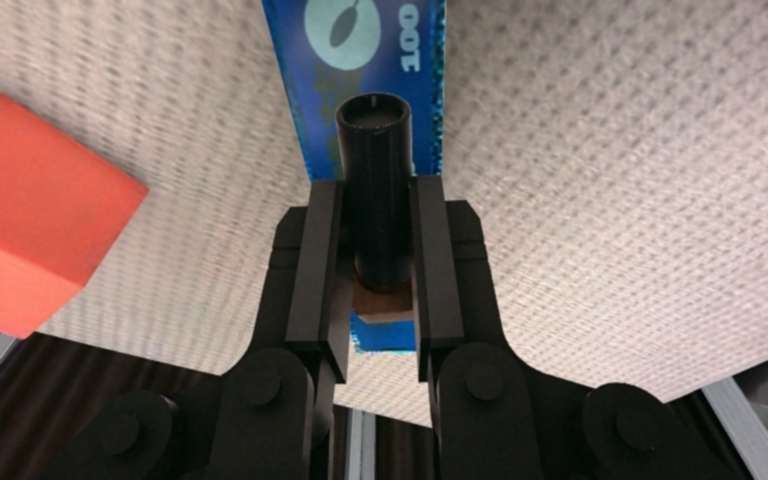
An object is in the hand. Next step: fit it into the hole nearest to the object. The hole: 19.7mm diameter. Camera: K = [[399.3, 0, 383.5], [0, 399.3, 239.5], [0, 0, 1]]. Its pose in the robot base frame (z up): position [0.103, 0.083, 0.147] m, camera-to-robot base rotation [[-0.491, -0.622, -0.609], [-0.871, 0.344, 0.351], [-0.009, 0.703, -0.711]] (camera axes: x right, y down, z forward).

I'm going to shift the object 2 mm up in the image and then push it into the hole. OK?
No. Swing the object's back end 27° down in the image, pivoting on its leading end. Then make that move, and guide it straight in.
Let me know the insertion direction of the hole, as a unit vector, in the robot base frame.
[-0.78, 0.40, -0.49]
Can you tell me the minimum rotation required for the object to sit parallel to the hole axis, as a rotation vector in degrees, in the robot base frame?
[-12, -24, -1]
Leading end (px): (385, 262)
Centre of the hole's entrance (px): (385, 259)
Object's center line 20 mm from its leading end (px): (381, 206)
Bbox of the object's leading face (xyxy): [355, 240, 416, 287]
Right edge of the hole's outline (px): (421, 259)
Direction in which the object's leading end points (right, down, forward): [0.06, 0.67, 0.74]
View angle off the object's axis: 39°
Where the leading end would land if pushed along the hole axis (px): (386, 266)
